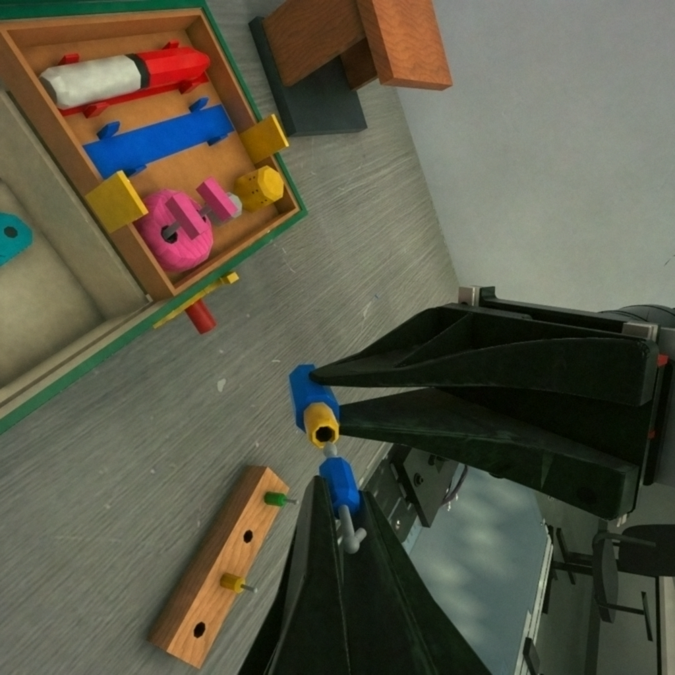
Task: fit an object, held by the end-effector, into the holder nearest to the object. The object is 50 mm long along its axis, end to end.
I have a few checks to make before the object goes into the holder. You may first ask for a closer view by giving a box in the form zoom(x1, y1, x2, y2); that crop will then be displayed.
zoom(270, 390, 390, 510)
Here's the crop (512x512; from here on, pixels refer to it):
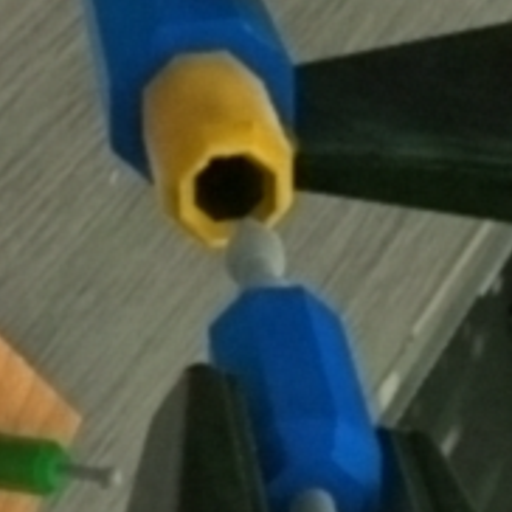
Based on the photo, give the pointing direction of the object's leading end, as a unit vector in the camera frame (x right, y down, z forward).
[-0.13, -0.24, 0.96]
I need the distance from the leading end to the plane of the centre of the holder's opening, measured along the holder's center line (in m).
0.011 m
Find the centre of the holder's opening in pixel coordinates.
(231, 194)
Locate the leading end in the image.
(247, 226)
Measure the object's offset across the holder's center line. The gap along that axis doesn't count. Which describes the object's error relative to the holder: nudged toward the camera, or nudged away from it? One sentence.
It's nudged toward the camera.
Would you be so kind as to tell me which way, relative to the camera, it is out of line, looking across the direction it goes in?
Toward the camera
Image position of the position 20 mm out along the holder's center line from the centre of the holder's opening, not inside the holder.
(263, 321)
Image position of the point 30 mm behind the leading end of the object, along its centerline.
(299, 456)
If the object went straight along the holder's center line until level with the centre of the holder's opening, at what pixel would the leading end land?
(229, 160)
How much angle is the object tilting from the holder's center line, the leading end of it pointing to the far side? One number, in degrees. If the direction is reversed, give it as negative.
+1
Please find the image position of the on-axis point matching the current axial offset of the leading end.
(248, 263)
